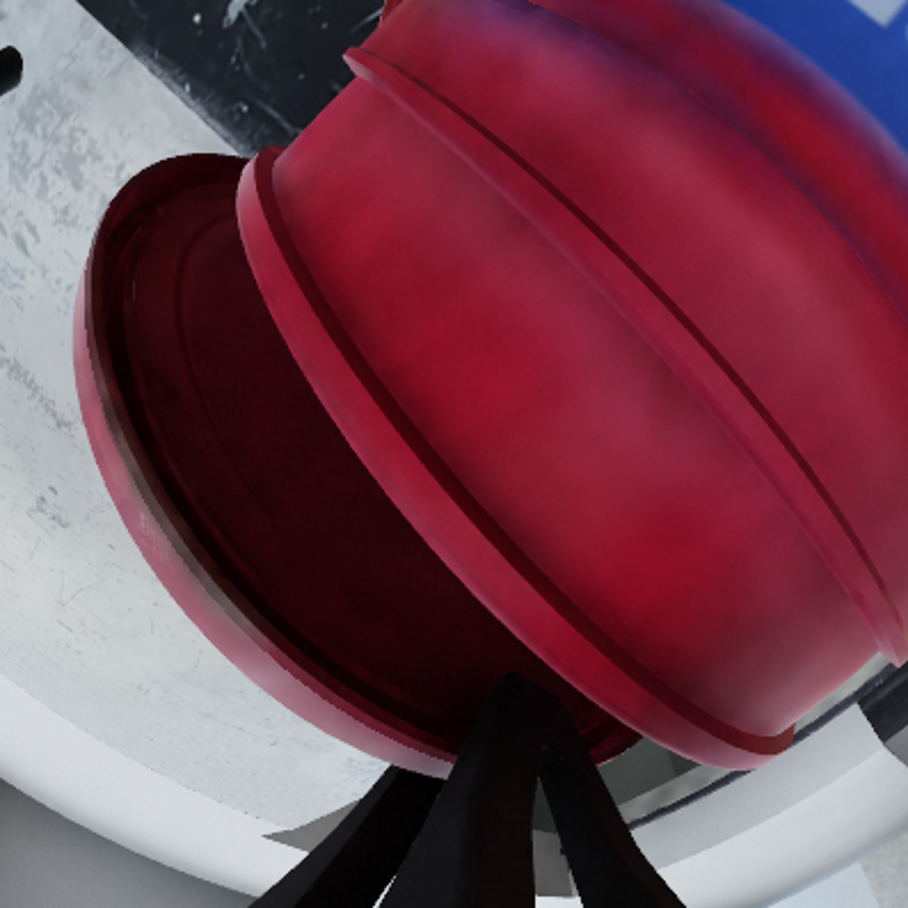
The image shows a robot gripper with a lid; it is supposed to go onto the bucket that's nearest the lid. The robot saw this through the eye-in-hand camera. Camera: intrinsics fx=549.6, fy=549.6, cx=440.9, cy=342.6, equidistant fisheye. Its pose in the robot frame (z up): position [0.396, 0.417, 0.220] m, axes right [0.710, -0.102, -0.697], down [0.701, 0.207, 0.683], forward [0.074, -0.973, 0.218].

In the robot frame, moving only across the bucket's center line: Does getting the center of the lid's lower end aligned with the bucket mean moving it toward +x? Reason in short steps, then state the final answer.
Move toward the bottom of the picture ≈ 25.1 mm, along [0.97, 0.25, 0.00]
Move further from the camera ≈ -6.0 mm, along [0.25, -0.97, 0.00]
x: 25.1 × 0.97 + -6.0 × 0.25 = 22.8 mm
So: Yes

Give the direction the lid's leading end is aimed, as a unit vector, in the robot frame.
[0.00, 0.10, -0.99]

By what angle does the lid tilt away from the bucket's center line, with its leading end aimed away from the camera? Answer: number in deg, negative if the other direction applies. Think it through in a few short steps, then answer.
Leading end at [458, 393]
10 mm back along its center line: [435, 414]
If it were straight, that would be at [434, 416]
The difference has a component of 1.1 px further from the camera
At about 1.09 px/mm, that's 1.1 / 1.09 = 1.0 mm
Its tail end leans asin(1.0 / 10) = 6° that way, so its leading end points nearer to the camera
So: -6

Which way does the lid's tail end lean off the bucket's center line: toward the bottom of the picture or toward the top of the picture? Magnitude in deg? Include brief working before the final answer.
Leading end at [458, 393]
10 mm back along its center line: [435, 414]
If it were straight, that would be at [434, 416]
The difference has a component of 0.8 px toward the top of the picture
At about 3.36 px/mm, that's 0.8 / 3.36 = 0.2 mm
Its tail end leans asin(0.2 / 10) = 1° that way, so its leading end points toward the bottom of the picture
So: 1° up

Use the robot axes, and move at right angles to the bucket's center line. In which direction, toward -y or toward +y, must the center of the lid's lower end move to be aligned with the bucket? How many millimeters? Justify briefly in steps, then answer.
Move toward the bottom of the picture ≈ 25.1 mm, along [0.97, 0.25, 0.00]
Move further from the camera ≈ -6.0 mm, along [0.25, -0.97, 0.00]
y: 25.1 × 0.25 + -6.0 × -0.97 = 12.1 mm
So: 12.1 mm +y

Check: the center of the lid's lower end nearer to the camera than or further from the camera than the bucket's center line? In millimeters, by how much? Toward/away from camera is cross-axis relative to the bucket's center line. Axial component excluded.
Unclear from this view: probably between 6.0 mm nearer and 8.0 mm further. I'd look again from closer, or from another side.

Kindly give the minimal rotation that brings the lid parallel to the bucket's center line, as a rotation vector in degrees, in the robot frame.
[-6, 0, 0]
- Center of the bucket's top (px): [553, 427]
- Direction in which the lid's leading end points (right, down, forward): [0.68, -0.66, -0.32]
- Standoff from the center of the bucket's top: 15.2 mm
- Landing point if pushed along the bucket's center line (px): [496, 358]
